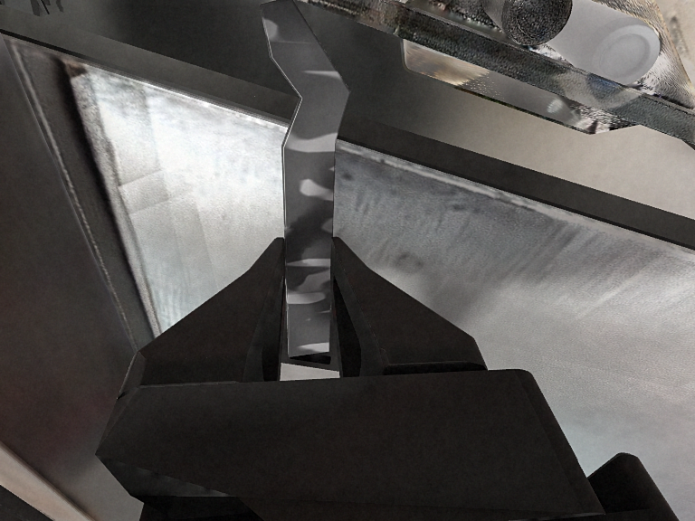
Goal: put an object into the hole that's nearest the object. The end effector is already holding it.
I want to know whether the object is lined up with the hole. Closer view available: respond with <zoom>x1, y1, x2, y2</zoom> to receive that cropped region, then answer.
<zoom>240, 210, 400, 370</zoom>
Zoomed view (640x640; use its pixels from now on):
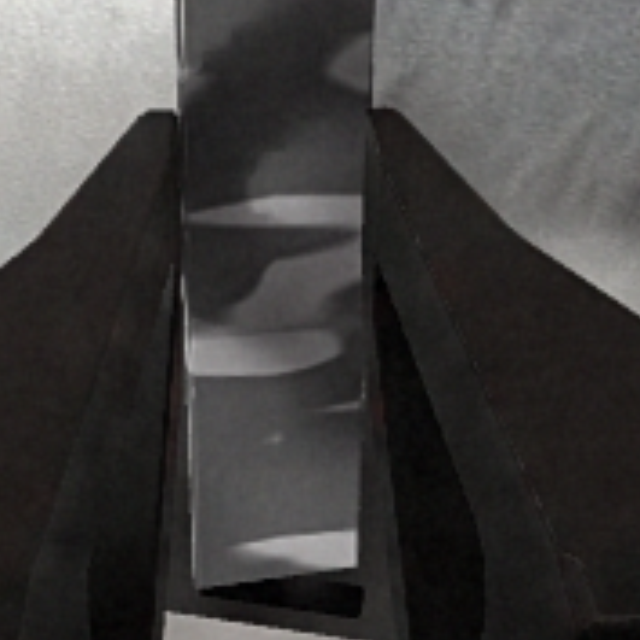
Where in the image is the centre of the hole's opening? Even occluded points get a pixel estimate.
[279, 590]
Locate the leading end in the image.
[276, 569]
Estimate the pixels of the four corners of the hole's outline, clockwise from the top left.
[199, 561], [366, 586], [360, 619], [190, 594]
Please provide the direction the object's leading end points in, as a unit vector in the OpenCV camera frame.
[-0.05, 0.85, 0.53]
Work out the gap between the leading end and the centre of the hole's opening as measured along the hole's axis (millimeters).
2 mm
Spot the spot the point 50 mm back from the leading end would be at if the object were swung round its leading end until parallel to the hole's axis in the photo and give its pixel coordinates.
[284, 243]
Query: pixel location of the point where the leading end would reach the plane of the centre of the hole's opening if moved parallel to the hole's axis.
[276, 577]
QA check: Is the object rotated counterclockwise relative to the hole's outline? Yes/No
Yes
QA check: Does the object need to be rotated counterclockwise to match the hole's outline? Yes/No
No
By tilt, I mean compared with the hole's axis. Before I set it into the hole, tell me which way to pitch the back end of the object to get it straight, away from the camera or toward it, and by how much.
Toward the camera by 10°
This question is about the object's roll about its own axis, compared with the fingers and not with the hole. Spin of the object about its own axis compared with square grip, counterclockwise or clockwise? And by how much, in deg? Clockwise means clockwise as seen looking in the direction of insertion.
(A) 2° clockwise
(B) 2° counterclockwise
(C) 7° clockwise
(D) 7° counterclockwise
D
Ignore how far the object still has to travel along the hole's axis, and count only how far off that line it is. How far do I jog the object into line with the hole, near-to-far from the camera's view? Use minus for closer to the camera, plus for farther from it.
-2 mm
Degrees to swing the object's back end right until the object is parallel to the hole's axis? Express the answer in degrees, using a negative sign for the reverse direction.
1
